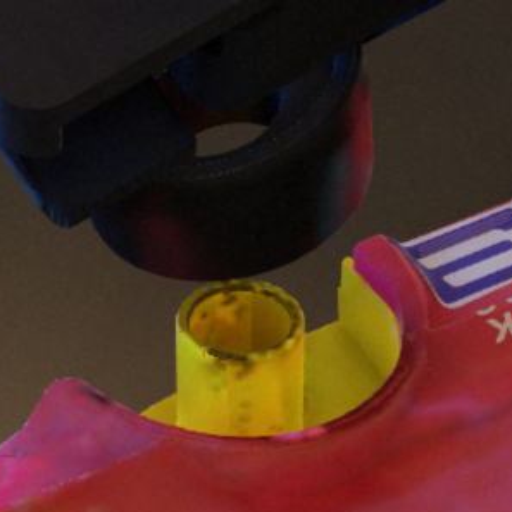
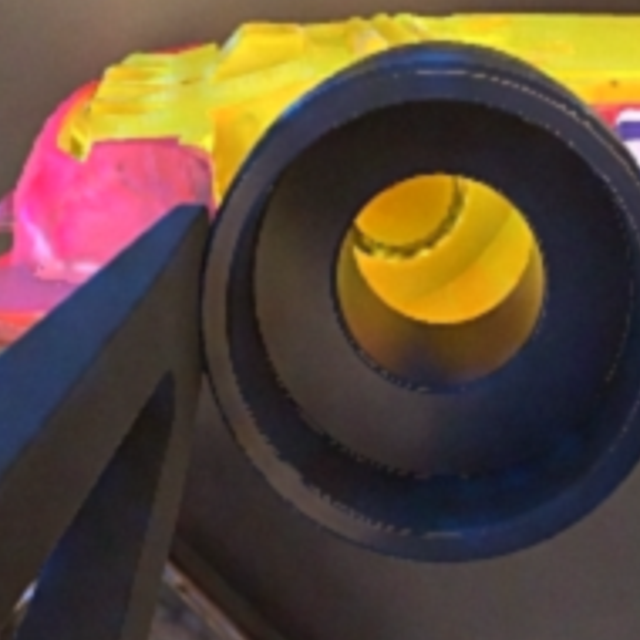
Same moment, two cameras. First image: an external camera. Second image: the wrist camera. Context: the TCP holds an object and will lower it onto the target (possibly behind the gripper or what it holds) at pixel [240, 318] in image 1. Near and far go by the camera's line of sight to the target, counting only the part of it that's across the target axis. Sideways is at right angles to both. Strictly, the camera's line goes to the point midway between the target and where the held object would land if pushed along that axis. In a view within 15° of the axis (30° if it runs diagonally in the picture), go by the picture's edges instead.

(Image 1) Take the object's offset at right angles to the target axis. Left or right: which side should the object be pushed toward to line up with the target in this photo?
right

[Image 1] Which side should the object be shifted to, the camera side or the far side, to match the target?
The camera side, 2.8 mm.

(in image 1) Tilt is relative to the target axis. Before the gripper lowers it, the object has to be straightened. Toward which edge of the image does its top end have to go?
Right

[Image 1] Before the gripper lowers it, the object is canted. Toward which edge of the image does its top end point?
Left

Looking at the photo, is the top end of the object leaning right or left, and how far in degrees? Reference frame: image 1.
Left, 10°

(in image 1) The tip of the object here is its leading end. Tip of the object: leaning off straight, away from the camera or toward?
Away
